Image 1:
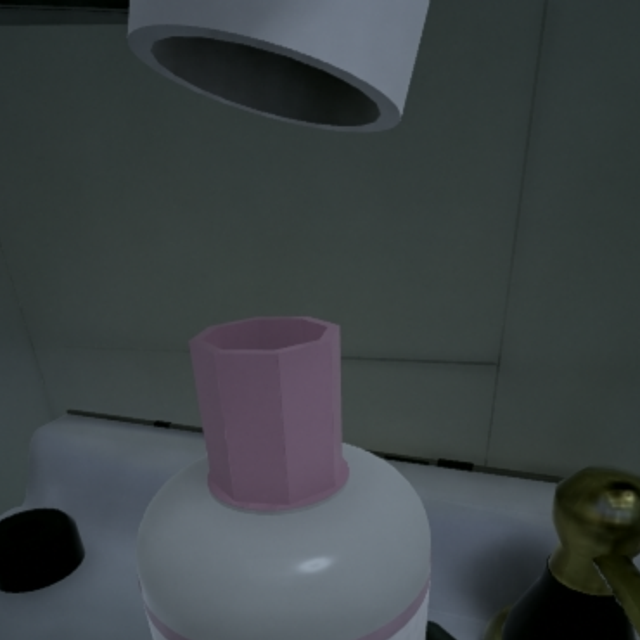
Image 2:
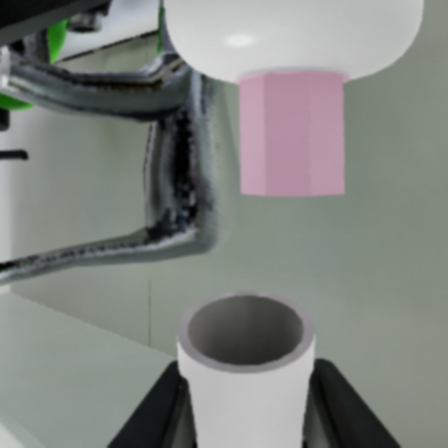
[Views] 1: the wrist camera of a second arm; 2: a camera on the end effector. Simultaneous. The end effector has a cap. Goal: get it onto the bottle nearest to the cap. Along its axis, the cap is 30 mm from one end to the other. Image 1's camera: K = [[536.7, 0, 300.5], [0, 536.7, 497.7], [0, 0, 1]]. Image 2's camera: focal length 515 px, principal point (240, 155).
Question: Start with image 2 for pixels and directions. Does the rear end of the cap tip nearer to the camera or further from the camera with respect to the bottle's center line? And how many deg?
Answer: Further, 17°
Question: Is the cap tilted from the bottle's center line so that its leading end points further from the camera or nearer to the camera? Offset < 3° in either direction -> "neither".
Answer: Nearer
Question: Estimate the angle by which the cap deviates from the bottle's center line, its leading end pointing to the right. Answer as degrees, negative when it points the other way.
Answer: 1
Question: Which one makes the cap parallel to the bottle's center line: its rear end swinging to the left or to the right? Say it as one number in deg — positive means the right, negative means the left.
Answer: 1
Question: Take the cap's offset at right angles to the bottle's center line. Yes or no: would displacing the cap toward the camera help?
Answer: No
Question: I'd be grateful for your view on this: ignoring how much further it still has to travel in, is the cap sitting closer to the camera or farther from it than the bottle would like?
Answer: closer
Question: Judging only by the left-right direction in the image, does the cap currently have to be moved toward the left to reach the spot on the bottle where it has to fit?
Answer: No
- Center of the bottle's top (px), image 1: (264, 332)
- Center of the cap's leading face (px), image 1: (269, 88)
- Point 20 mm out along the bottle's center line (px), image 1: (245, 136)
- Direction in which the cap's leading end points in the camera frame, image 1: [-0.21, 0.89, 0.41]
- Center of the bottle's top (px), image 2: (294, 192)
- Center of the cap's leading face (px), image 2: (245, 326)
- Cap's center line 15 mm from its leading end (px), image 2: (246, 399)
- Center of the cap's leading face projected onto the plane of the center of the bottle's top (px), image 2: (243, 193)
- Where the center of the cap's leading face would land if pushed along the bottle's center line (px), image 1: (288, 349)
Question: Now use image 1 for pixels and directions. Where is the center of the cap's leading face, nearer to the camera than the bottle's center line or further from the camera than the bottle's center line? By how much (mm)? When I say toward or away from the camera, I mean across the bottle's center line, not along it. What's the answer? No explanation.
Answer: Nearer, 8 mm
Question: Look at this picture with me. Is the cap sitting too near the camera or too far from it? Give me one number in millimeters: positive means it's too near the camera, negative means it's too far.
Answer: +8 mm
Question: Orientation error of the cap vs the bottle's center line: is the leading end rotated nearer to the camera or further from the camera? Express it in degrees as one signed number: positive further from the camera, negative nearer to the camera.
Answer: -5
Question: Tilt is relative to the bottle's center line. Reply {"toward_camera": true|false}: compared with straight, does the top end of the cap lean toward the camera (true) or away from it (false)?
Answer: {"toward_camera": false}
